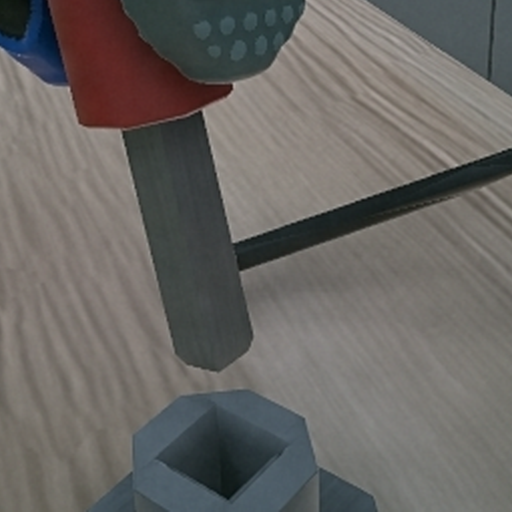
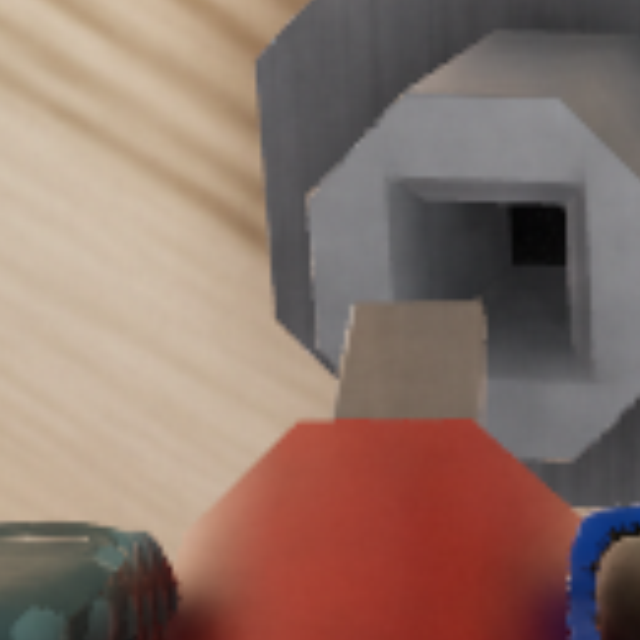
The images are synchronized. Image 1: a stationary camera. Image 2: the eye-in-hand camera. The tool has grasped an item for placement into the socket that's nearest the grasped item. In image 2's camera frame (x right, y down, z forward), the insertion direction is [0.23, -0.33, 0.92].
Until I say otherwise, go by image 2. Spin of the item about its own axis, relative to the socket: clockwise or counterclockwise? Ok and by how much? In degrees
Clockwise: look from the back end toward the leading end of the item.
Clockwise, 2°

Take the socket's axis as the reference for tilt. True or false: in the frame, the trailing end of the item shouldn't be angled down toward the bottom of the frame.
True

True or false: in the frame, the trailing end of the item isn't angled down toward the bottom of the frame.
False

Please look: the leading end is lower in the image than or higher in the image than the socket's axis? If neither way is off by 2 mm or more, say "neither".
neither
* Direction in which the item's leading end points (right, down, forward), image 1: [0.22, 0.96, 0.15]
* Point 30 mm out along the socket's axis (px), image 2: (328,434)
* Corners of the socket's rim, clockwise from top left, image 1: (159,458), (216,407), (286,444), (229,500)
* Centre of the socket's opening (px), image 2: (489,280)
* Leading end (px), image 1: (217,359)
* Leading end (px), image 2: (420,352)

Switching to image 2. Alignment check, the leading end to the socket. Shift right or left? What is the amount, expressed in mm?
Left, 0.2 mm
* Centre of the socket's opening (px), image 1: (222,451)
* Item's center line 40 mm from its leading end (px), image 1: (147,60)
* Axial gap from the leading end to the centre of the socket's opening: 14.8 mm
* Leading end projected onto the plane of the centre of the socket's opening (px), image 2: (493,283)

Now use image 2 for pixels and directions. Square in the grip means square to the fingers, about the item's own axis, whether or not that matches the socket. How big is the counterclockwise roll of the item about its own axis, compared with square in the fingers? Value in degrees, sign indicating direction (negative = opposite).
-1

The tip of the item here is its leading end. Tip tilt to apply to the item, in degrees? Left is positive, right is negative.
-16°

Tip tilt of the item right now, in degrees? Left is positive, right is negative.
+16°
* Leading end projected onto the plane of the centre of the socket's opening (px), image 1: (222,450)

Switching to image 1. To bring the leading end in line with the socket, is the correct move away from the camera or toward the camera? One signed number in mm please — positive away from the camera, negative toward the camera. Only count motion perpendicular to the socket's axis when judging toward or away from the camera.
-0.3
